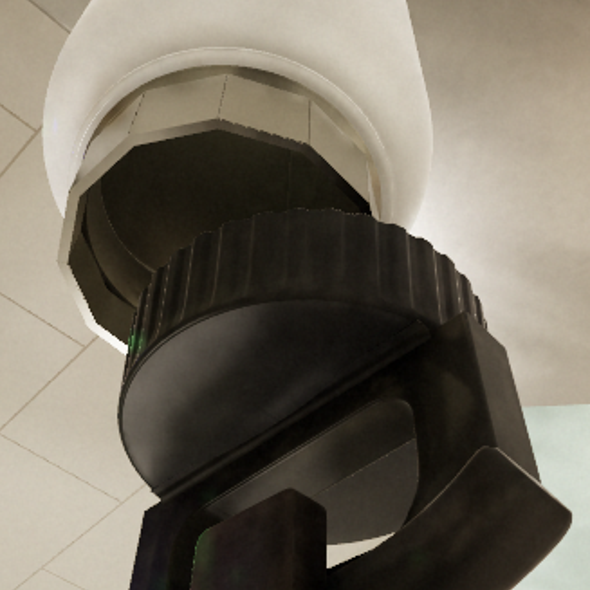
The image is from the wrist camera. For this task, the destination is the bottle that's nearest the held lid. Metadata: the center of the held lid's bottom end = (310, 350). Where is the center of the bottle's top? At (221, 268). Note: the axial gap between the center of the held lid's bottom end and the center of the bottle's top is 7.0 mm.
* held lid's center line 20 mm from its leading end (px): (310, 429)
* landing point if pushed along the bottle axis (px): (311, 328)
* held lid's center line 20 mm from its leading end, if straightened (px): (309, 423)
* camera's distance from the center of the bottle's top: 17.2 cm
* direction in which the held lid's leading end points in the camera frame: [-0.01, -0.65, 0.76]
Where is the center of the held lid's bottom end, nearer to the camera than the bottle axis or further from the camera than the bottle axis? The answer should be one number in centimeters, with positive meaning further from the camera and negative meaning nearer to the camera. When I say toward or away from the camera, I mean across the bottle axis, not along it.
1.29
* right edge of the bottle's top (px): (383, 281)
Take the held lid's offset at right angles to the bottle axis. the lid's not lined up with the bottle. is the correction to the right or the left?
to the left
